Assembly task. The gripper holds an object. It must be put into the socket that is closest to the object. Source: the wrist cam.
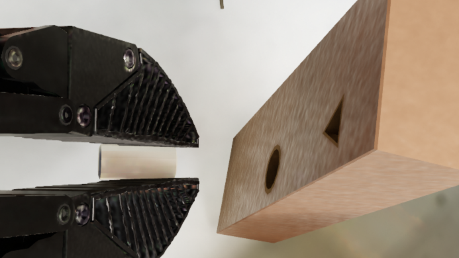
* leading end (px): x=175, y=162
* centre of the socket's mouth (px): x=272, y=169
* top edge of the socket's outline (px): x=276, y=149
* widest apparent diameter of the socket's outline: 41 px
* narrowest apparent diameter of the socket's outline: 10 px
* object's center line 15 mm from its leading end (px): x=130, y=162
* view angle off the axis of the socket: 76°
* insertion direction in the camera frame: [0.92, 0.22, 0.33]
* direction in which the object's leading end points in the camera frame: [0.91, 0.03, 0.42]
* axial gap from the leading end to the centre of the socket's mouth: 32.3 mm
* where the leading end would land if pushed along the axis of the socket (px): x=261, y=180
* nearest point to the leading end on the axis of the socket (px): x=181, y=149

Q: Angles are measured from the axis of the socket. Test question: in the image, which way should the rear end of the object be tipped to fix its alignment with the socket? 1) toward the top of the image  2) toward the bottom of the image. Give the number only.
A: 1

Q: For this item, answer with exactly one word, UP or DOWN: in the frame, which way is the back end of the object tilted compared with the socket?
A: DOWN

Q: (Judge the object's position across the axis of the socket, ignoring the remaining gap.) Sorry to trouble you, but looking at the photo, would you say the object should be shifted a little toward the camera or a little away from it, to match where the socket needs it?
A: toward

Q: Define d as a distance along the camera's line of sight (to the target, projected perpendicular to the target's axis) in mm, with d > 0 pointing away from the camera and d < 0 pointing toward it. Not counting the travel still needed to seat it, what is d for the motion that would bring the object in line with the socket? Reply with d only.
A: -11.9

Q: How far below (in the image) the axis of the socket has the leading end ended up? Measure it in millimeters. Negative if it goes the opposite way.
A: 4.7
